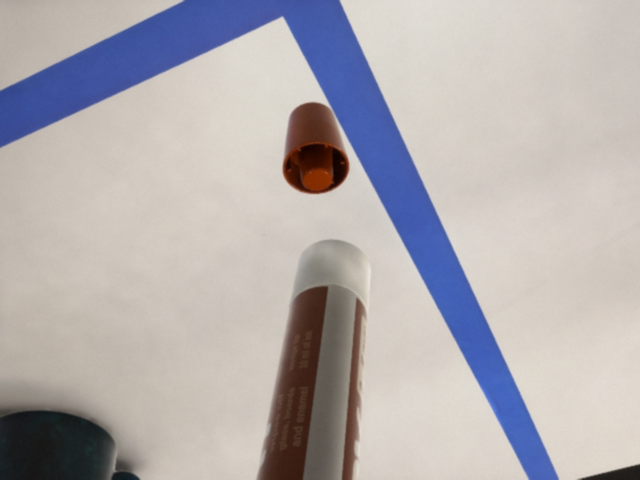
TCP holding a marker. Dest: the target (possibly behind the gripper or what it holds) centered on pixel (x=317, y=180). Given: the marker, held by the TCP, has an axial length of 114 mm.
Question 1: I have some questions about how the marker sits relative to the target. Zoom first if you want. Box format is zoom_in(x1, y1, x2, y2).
zoom_in(190, 130, 470, 410)
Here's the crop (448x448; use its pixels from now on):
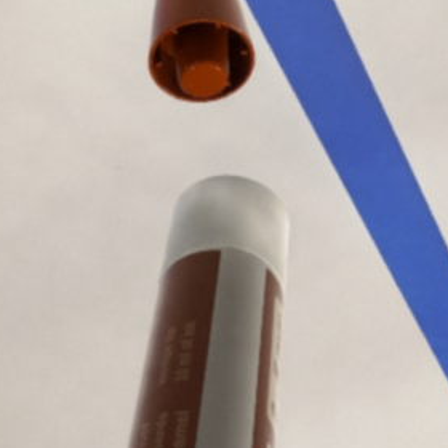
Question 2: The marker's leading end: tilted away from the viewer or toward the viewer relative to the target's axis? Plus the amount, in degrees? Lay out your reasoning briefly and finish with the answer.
If it were straight, the marker would be seen about 47° from end-on
It's seen about 38° from end-on
Its rear end leans 47 - 38 = 9° toward the viewer, so its leading end points away from the viewer
Answer: away, 9 degrees
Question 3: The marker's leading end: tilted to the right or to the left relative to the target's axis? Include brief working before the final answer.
Leading end at [230, 221]
30 mm back along its center line: [212, 364]
If it were straight, that would be at [246, 387]
The difference has a component of 32.0 px to the left
At about 7.65 px/mm, that's 32.0 / 7.65 = 4.2 mm
Its rear end leans asin(4.2 / 30) = 8° that way, so its leading end points to the right
Answer: right
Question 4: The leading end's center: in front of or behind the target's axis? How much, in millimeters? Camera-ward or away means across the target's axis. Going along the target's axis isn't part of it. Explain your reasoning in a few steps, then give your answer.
Leading end at [230, 221], target at [203, 81]
Gap along the axis ≈ 35.6 mm
Pushed straight on, it lands at [215, 71]
Its miss has a component of 8.8 px toward the viewer
Scale that way ≈ 4.42 px/mm
Offset = 8.8 / 4.42 = 2.0 mm
Answer: in front, 2.0 mm
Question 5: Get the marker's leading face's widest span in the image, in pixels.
117 px
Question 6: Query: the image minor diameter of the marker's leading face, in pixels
91 px
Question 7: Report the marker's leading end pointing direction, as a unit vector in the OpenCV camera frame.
[0.09, -0.58, 0.81]
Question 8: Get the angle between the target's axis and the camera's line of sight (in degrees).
40 degrees
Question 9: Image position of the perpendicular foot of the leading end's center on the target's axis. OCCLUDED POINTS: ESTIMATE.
[216, 231]
